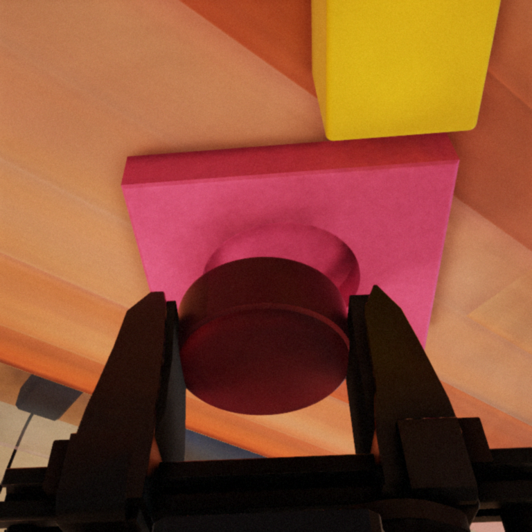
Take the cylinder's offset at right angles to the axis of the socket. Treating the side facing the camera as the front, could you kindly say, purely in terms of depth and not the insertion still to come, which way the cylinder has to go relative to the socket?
Toward the back

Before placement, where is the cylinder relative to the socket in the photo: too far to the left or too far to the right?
It's too far to the left.
